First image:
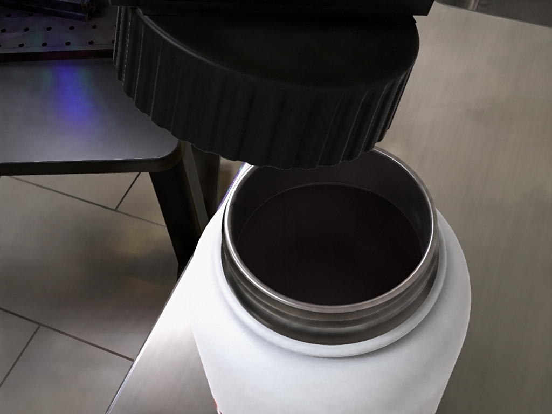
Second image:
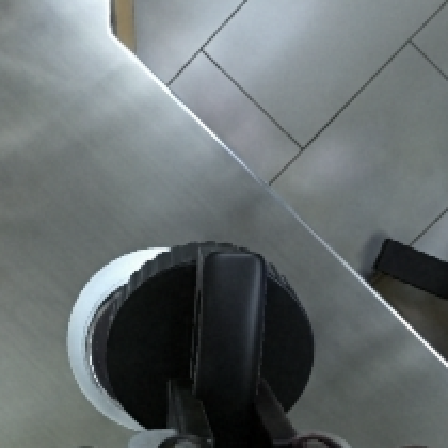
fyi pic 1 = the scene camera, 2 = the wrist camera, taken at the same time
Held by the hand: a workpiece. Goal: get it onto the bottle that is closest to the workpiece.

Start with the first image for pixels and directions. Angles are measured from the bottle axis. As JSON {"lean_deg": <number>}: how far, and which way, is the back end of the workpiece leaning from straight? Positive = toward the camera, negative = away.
{"lean_deg": -10.0}
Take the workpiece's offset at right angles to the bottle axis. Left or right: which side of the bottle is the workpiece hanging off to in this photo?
left
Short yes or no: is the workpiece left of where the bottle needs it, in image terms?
Yes
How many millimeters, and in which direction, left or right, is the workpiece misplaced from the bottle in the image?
17.7 mm, left
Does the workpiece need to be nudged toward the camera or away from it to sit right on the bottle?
Toward it
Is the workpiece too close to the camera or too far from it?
Too far
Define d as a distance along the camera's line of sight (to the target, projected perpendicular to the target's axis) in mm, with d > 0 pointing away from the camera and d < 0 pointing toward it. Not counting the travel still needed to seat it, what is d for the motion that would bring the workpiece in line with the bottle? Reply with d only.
-14.0
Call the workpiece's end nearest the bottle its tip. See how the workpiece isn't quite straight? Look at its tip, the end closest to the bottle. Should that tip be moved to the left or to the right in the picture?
Right
